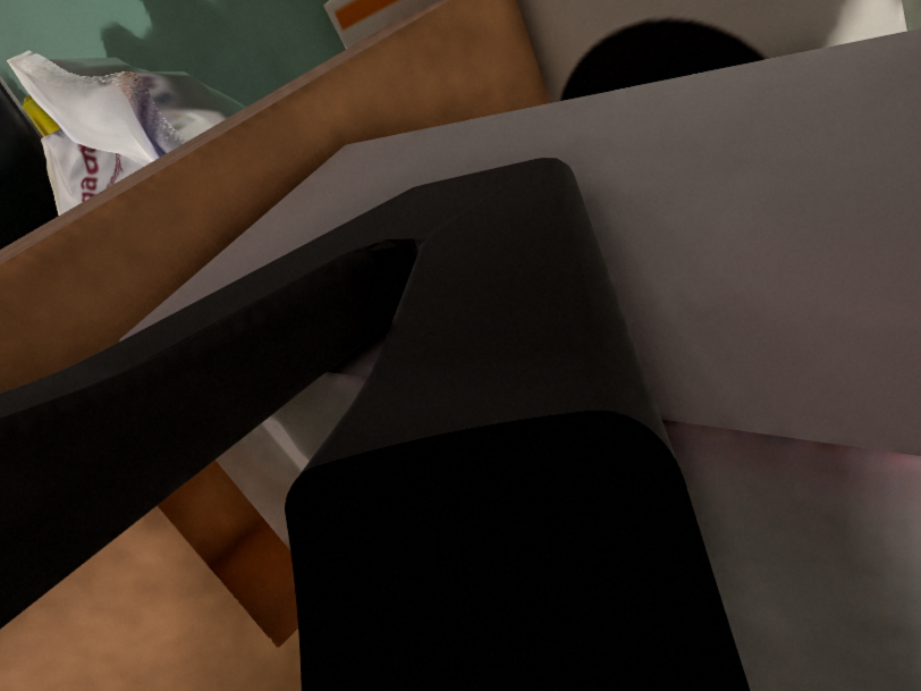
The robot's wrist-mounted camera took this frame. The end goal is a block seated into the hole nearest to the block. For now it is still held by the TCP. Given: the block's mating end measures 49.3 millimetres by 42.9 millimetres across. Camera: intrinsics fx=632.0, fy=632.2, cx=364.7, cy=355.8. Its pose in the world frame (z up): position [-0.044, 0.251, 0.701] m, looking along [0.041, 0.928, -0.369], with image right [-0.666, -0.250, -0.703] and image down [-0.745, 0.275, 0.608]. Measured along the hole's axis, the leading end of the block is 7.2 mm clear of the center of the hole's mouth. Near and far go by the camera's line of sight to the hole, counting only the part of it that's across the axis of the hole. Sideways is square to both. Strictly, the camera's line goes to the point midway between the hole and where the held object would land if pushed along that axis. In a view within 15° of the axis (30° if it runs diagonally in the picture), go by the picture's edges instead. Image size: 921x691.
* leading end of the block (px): (339, 375)
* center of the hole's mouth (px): (304, 441)
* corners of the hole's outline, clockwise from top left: (73, 406), (332, 221), (459, 464), (277, 648)
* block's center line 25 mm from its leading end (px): (489, 390)
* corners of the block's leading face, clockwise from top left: (116, 342), (346, 143), (470, 395), (332, 602)
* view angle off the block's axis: 43°
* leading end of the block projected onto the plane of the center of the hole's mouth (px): (314, 367)
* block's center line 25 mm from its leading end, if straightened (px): (458, 413)

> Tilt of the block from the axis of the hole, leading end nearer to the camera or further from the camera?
nearer

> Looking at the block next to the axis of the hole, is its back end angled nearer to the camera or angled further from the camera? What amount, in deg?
9° further

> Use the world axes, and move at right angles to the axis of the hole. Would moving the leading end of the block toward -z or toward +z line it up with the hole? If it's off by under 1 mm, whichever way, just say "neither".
+z

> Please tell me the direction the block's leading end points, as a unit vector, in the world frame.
[0.54, 0.81, 0.21]

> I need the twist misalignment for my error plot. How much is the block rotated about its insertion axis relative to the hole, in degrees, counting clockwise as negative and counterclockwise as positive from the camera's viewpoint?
3°

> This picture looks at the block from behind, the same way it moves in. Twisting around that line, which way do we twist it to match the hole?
Clockwise.

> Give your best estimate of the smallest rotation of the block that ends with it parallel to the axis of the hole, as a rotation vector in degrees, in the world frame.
[-11, 6, 3]

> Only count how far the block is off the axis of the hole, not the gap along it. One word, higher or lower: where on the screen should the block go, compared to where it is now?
lower

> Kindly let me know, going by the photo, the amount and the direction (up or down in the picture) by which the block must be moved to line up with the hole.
Down, 10.7 mm
